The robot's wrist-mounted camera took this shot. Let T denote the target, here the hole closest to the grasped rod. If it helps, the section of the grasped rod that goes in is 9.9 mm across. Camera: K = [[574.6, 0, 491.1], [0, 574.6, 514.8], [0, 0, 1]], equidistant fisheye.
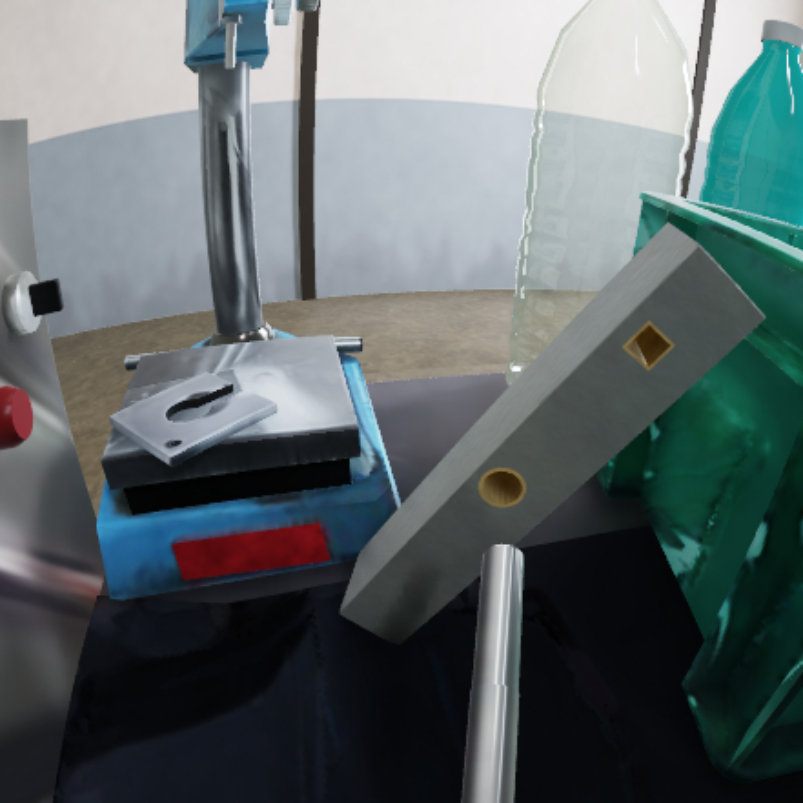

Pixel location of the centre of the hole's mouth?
(502, 488)

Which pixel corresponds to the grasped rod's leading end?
(503, 553)

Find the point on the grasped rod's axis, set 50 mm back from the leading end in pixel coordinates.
(490, 760)

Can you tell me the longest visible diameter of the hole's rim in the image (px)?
40 px

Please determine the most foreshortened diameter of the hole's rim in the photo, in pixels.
32 px

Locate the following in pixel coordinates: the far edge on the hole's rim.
(501, 504)

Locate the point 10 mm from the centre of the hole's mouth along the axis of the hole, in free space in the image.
(500, 509)

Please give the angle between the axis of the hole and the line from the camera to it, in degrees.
35°

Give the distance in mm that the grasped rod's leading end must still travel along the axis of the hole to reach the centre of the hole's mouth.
30.9 mm

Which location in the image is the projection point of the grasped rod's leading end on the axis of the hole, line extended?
(496, 560)

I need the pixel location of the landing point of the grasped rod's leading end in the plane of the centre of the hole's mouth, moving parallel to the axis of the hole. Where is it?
(508, 481)

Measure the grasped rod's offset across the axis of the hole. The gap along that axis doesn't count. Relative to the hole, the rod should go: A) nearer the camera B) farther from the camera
B

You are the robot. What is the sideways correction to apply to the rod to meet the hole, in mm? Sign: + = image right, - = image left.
-1.7 mm

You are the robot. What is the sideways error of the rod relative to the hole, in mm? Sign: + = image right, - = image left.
+1.7 mm

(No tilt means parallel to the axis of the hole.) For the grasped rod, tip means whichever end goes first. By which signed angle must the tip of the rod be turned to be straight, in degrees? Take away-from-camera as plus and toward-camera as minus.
+16°

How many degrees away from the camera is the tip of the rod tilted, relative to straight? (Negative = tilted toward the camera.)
-16°
